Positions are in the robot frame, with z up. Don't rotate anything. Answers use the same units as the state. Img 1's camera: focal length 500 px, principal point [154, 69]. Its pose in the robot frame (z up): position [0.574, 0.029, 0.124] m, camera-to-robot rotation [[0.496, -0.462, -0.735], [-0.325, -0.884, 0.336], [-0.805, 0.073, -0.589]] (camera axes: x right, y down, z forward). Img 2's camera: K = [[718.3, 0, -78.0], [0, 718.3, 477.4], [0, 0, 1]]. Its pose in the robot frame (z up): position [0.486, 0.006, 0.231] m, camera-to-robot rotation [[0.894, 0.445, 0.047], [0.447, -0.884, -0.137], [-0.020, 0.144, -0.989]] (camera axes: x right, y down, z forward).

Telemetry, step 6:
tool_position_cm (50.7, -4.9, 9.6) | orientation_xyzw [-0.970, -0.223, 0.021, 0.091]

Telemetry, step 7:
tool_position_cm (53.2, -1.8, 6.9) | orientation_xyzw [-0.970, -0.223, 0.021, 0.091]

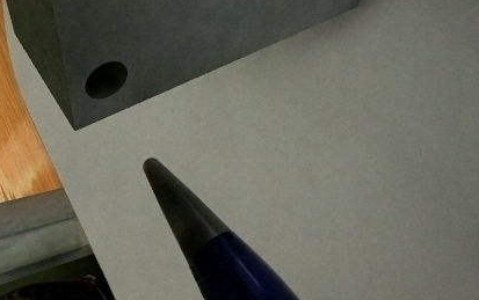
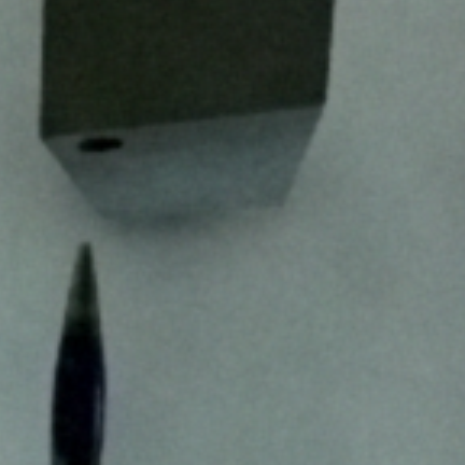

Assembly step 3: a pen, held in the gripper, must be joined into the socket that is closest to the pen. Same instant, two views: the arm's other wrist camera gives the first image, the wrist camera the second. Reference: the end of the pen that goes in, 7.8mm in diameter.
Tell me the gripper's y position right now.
-1.8 cm
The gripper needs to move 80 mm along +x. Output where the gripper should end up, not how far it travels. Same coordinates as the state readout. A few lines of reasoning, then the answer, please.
Now at (53.2, -1.8, 6.9)
Move by (8.0, 0.0, 0.0)
x: 53.2 + 8.0 = 61.2
y: -1.8 + 0.0 = -1.8
z: 6.9 + 0.0 = 6.9
=> (61.2, -1.8, 6.9)
